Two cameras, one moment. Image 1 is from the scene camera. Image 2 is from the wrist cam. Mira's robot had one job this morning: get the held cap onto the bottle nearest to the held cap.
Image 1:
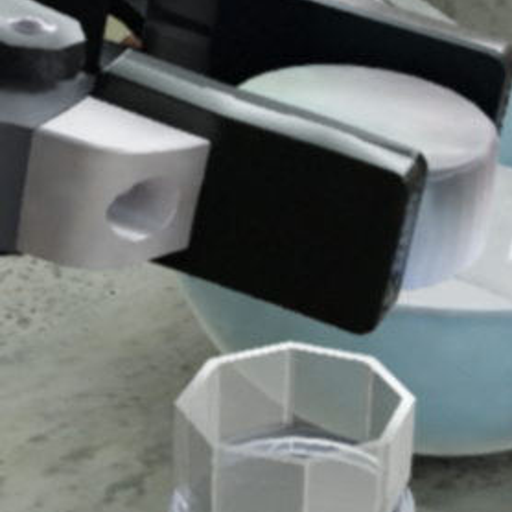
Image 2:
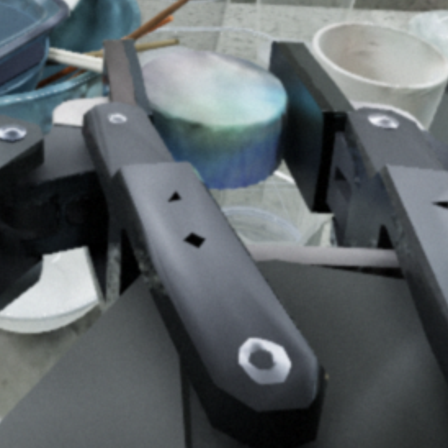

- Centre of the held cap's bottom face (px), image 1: (349, 227)
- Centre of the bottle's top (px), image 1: (297, 400)
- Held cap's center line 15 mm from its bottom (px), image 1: (361, 117)
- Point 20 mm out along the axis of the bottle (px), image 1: (303, 254)
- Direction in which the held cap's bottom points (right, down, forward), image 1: [-0.18, 0.87, 0.46]
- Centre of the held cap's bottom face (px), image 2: (205, 142)
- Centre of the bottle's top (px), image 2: (260, 203)
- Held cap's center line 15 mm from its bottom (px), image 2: (211, 85)
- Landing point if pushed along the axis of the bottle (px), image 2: (198, 199)
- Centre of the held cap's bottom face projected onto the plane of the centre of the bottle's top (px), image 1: (343, 346)
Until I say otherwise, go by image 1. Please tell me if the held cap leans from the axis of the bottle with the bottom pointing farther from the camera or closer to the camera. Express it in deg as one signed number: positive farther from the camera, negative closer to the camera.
+1
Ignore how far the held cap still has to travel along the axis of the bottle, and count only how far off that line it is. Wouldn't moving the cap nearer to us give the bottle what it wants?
Yes
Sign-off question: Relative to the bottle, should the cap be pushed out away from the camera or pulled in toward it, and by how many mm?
In toward the camera, 13.6 mm
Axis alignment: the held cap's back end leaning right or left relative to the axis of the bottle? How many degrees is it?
Right, 3 degrees
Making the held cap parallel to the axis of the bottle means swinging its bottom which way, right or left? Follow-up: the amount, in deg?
Right, 3 degrees
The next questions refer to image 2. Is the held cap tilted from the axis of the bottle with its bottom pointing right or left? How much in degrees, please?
Right, 1 degree
